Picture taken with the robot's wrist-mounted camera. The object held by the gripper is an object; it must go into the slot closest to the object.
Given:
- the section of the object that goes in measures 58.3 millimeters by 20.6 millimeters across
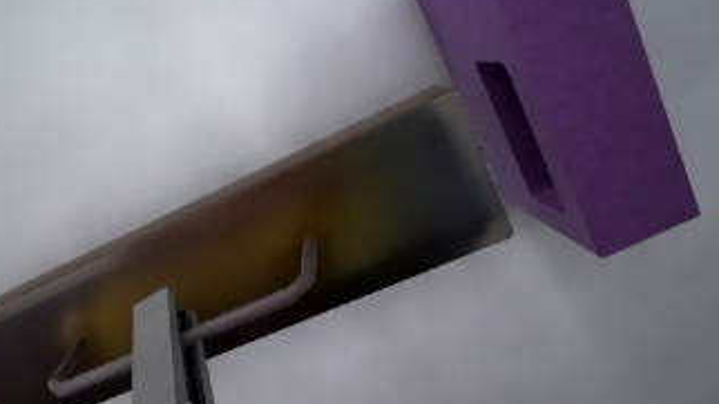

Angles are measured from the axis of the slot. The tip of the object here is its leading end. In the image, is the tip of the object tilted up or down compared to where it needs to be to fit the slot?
down
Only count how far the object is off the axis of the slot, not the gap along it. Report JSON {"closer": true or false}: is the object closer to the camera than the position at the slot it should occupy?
{"closer": true}
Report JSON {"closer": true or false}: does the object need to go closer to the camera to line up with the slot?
{"closer": false}
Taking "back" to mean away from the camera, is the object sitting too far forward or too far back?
too far forward
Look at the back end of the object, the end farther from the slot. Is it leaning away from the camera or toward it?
Away
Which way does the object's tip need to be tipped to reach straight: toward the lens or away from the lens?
Away from the lens, by 2.9°.
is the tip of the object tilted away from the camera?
no
